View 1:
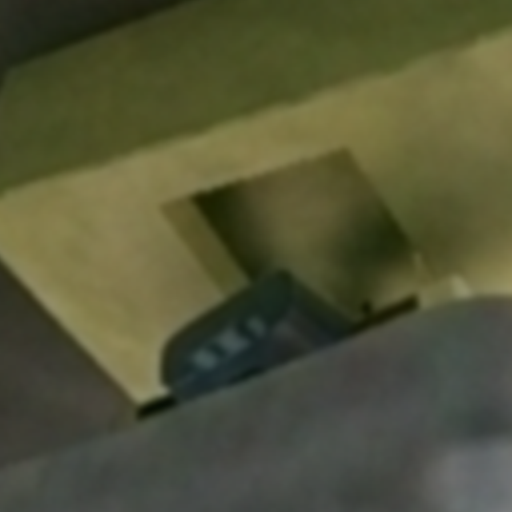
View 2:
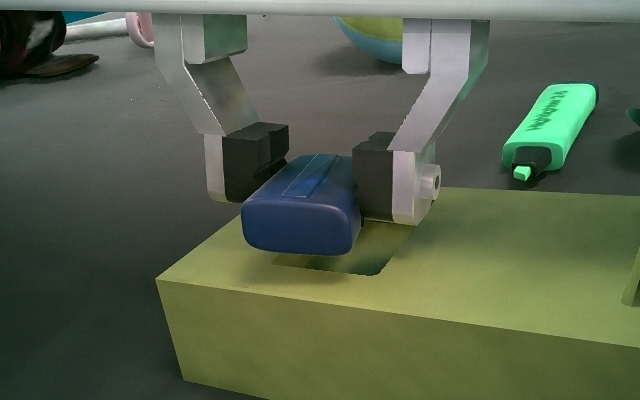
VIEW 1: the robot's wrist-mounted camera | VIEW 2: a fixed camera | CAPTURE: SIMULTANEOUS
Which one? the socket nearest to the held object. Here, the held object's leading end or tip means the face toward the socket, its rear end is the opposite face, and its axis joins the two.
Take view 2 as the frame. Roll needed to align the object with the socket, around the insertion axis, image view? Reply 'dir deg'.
cw 15
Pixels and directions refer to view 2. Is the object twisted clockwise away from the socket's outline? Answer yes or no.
No
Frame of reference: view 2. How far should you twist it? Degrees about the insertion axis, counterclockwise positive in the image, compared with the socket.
-15
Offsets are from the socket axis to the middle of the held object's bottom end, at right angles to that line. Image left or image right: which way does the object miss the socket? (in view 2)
Image left
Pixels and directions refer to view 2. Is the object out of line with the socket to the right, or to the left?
left
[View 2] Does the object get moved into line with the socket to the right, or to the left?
right
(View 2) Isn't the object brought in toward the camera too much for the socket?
Yes
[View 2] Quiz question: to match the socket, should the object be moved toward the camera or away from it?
Away from it
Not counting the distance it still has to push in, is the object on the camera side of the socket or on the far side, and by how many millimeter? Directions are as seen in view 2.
On the camera side, 7.0 mm.
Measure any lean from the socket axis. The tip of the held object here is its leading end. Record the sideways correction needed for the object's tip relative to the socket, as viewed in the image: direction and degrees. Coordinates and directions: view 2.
Right, 8°
